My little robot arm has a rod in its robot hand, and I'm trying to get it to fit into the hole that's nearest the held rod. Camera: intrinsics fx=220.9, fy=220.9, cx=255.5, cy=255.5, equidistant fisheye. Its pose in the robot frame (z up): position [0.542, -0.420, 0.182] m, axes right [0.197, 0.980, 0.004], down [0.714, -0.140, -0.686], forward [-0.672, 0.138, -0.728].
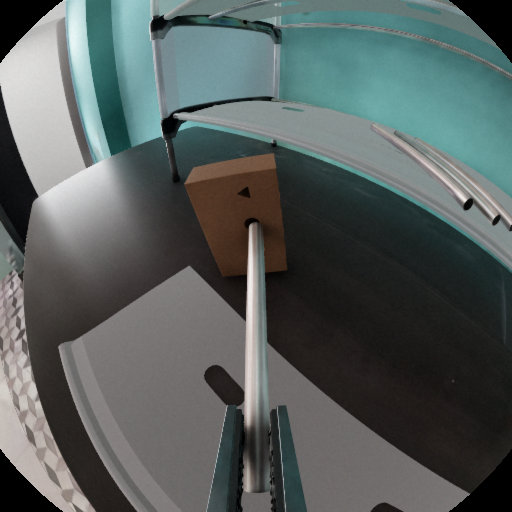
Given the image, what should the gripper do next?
Move the rod 3.1 mm left and 2.8 mm closer to the camera. Then guide it straight in.
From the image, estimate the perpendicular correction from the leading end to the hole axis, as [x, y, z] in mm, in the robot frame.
[-0.6, -3.0, 2.8]
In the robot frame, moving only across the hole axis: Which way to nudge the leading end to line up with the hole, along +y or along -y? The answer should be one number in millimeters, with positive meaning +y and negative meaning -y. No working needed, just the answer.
-3.0
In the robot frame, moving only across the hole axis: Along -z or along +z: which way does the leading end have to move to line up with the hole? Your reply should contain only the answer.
+z
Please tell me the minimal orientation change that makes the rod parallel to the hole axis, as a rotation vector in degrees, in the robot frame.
[0, 1, 0]
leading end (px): [255, 227]
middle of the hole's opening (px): [252, 224]
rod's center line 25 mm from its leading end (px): [255, 248]
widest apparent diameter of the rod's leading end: 14 px
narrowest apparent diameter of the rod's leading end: 11 px
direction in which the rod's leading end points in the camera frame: [0.00, -0.72, 0.70]
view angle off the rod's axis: 38°
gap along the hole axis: 1.2 mm
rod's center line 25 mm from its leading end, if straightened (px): [255, 249]
